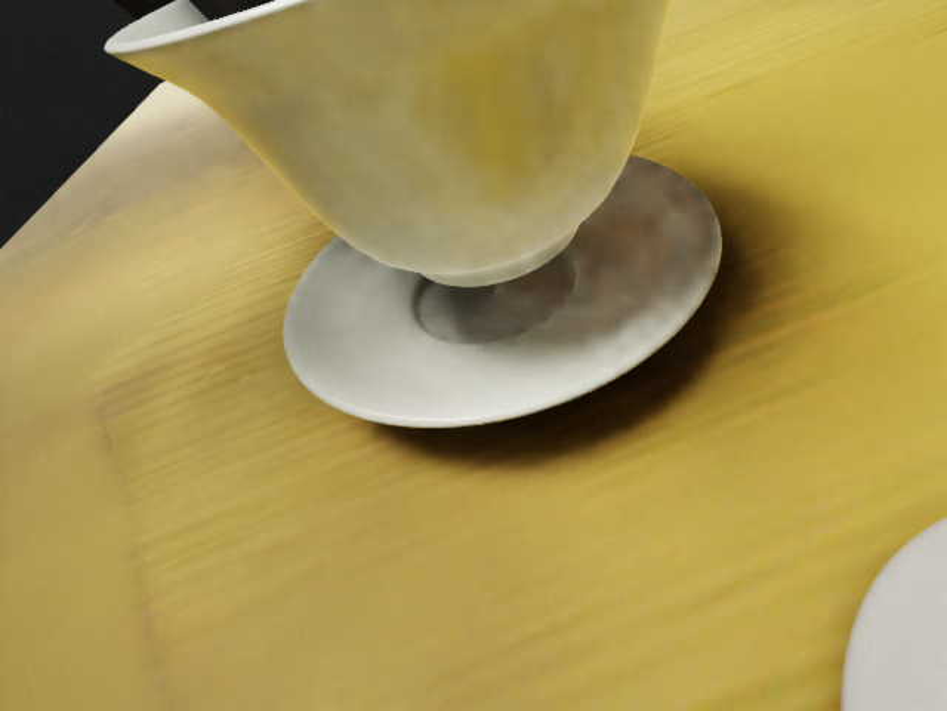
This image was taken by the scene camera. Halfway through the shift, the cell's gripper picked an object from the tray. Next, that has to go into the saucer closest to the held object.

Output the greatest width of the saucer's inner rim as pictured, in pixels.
417 px

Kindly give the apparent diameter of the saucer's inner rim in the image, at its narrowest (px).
230 px

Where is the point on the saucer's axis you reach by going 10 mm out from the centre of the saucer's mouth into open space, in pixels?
[471, 208]

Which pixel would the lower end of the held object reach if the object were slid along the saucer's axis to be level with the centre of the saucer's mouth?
[496, 242]

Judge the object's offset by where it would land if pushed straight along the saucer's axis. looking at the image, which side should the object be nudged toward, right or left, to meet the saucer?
left

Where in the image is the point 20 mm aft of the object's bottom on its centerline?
[467, 140]

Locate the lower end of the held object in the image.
[493, 232]

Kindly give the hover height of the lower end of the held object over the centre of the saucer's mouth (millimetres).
2.6 mm

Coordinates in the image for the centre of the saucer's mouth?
[484, 250]

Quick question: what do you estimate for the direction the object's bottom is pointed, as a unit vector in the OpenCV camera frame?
[0.26, 0.67, 0.69]

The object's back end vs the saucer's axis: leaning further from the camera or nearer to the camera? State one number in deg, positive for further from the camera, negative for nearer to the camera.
-1

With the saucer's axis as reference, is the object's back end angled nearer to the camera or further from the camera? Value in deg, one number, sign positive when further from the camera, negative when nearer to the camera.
-1

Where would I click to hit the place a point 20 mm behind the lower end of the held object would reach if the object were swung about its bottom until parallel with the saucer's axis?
[467, 139]

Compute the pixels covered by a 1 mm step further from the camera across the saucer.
2.5

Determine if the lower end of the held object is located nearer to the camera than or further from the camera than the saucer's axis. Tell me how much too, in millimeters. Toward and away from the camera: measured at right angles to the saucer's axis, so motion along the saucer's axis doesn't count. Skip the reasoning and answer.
further, 1.4 mm

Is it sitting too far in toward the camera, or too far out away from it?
Too far out away from it

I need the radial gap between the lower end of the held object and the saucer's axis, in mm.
3.3 mm
